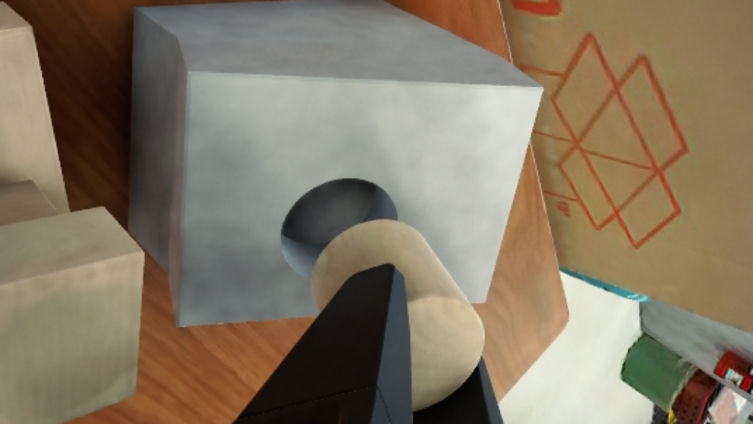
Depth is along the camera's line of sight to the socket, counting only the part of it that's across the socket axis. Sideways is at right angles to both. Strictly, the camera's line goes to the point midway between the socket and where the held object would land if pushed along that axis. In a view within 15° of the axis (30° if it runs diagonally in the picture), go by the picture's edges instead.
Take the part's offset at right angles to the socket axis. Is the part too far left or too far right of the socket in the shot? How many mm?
Right, 2 mm
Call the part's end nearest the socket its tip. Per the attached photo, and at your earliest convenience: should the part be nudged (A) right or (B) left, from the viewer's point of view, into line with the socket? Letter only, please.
B
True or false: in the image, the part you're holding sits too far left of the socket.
False
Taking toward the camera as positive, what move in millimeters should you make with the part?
2 mm
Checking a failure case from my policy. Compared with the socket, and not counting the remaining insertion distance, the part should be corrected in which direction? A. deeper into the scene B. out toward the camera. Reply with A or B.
B
